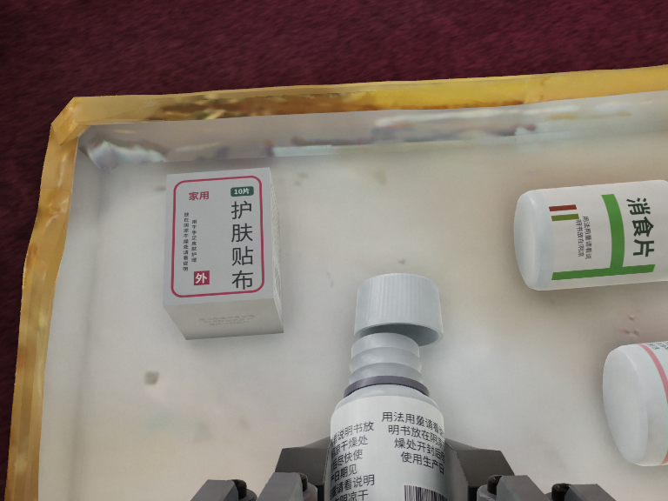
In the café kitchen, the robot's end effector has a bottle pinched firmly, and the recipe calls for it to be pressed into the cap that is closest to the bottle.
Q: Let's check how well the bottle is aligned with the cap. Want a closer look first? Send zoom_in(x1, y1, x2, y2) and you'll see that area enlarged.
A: zoom_in(200, 201, 500, 501)
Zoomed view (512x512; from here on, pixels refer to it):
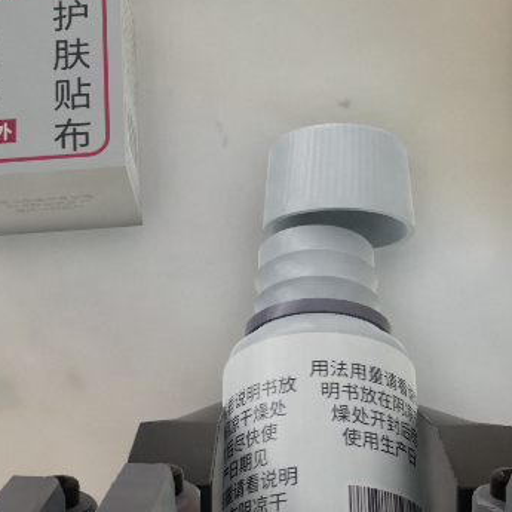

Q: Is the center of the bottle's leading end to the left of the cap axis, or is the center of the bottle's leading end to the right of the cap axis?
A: Left

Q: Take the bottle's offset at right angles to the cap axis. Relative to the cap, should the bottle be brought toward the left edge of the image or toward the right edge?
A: It should be brought toward the right edge.

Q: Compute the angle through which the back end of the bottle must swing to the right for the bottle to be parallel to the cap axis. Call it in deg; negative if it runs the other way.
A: -1

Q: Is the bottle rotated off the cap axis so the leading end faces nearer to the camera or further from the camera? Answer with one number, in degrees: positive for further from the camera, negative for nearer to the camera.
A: 14

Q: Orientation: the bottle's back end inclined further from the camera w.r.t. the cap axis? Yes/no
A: No

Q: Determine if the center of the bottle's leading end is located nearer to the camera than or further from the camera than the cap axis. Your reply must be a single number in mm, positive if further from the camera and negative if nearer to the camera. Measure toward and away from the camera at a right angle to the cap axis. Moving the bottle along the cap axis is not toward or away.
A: 0.0

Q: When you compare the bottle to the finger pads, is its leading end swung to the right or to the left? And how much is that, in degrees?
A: 0°
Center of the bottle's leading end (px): (315, 255)
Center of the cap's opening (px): (339, 231)
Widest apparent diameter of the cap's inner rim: 137 px
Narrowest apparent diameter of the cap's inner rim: 42 px
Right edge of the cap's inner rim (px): (408, 231)
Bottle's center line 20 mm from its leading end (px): (318, 354)
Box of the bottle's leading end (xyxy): [258, 224, 373, 283]
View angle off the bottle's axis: 59°
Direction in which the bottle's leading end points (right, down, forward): [0.02, -0.79, 0.62]
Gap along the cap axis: 4.6 mm
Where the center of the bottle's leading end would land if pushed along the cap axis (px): (315, 231)
